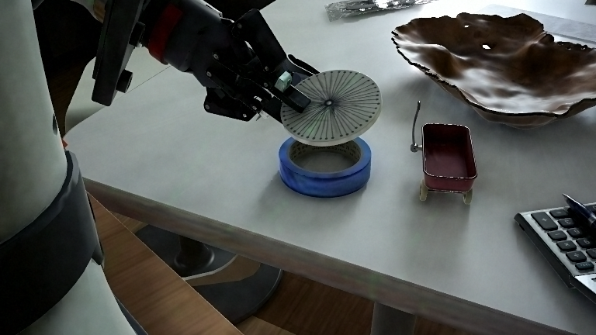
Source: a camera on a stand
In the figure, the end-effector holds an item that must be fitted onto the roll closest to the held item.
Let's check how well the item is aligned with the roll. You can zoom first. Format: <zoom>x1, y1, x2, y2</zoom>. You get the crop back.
<zoom>260, 20, 440, 200</zoom>
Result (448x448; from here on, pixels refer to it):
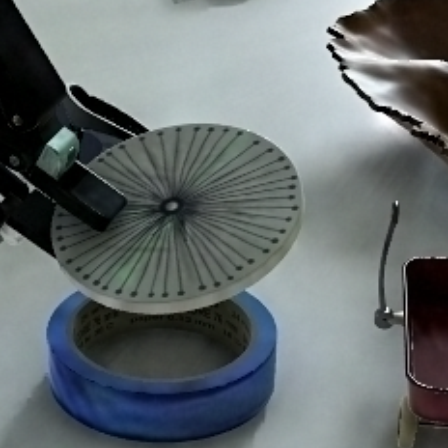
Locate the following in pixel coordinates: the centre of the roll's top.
[161, 328]
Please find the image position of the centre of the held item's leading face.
[178, 221]
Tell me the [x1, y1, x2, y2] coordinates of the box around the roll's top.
[47, 270, 277, 393]
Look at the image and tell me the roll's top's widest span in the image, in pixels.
230 px
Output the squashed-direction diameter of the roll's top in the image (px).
123 px
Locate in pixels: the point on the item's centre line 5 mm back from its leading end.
[175, 212]
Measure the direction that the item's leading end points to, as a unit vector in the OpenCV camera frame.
[0.23, 0.63, 0.74]
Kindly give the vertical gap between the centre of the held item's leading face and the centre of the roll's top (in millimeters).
45.2 mm
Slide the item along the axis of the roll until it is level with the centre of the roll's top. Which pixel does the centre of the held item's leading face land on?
[177, 315]
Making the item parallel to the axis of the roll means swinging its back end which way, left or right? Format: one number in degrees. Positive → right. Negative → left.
11
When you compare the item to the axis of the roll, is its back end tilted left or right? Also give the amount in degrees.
Left, 11 degrees
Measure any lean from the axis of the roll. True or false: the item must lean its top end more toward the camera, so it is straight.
False
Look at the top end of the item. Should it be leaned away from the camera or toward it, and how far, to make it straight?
Away from the camera, 16 degrees
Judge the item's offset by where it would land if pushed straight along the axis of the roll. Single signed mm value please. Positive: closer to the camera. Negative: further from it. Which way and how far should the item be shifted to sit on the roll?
10.0
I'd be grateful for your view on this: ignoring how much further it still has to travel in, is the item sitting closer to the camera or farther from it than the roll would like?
farther
